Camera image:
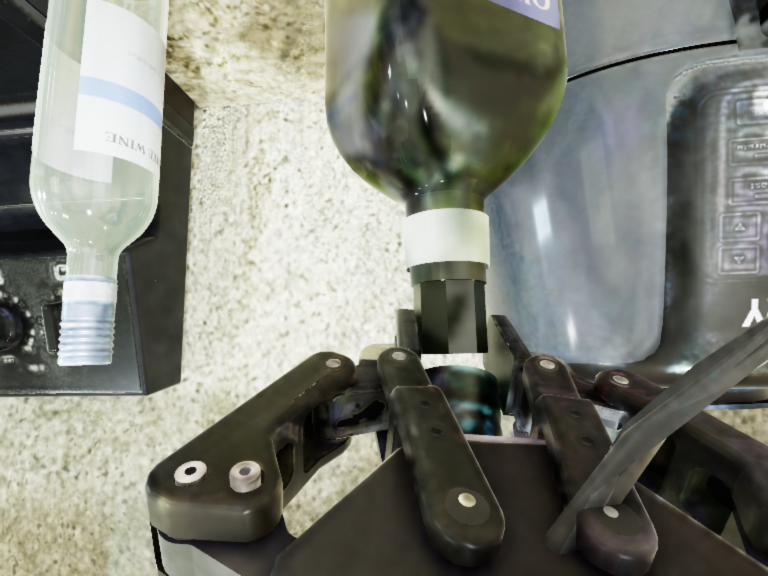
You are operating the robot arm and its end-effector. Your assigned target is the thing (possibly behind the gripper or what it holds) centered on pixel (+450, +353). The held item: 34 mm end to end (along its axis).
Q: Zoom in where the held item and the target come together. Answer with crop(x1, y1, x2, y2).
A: crop(360, 300, 500, 440)
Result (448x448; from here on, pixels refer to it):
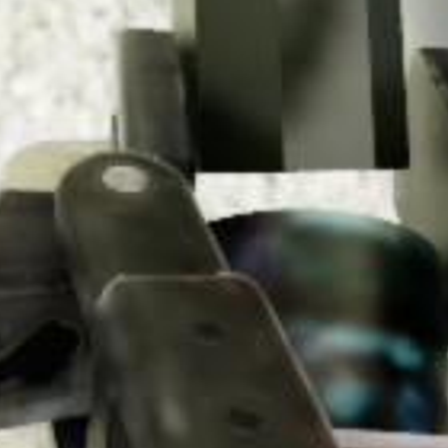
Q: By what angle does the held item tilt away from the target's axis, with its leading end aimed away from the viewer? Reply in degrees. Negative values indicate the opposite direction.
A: 27
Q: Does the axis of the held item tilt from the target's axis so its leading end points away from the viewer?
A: Yes
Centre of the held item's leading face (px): [298, 266]
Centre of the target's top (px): [291, 171]
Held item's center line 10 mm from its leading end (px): [301, 354]
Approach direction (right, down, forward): [-0.02, -0.99, 0.14]
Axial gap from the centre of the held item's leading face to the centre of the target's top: 11 mm
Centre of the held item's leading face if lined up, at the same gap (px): [295, 267]
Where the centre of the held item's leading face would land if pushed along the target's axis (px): [294, 170]
